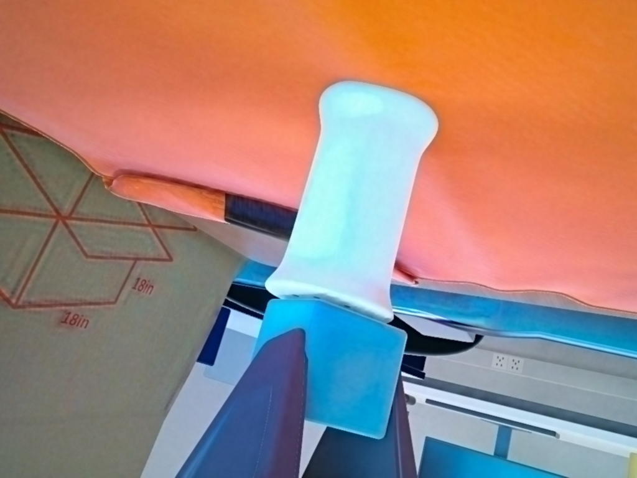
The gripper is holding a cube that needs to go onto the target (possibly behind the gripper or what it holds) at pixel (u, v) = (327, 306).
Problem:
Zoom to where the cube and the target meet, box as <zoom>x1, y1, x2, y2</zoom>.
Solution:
<zoom>220, 210, 460, 450</zoom>
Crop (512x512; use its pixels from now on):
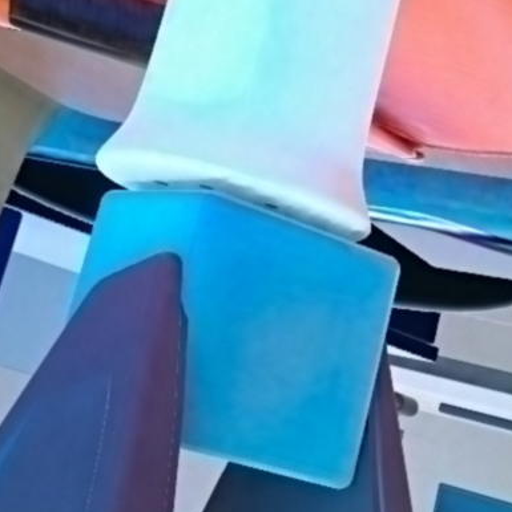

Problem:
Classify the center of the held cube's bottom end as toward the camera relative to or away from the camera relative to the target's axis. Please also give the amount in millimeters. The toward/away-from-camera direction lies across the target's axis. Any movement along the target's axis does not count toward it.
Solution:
Away, 0.3 mm

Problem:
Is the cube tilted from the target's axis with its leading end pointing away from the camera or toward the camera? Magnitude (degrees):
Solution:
Toward, 0.2°

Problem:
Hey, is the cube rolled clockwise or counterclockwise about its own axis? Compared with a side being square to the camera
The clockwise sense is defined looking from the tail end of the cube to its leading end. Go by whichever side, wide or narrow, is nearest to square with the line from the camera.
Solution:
Clockwise

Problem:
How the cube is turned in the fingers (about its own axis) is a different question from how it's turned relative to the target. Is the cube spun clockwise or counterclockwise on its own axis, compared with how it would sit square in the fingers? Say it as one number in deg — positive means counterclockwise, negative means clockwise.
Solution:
5.2

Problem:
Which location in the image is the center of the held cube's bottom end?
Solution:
(249, 222)

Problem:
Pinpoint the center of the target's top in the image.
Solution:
(229, 205)

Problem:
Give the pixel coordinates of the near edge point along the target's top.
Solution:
(234, 181)

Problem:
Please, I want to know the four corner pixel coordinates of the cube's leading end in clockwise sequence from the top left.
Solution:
(100, 186), (212, 186), (408, 260), (278, 250)

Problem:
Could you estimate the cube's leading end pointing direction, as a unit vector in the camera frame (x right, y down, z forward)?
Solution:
[0.26, -0.93, 0.26]

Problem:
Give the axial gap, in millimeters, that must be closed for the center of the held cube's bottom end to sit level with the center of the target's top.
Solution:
1.1 mm

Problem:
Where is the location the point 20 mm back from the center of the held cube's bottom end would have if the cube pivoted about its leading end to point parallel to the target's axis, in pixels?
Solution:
(197, 416)

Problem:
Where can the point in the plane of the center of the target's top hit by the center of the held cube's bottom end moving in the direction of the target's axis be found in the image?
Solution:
(251, 212)

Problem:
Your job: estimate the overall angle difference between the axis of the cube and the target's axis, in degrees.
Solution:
0.2°
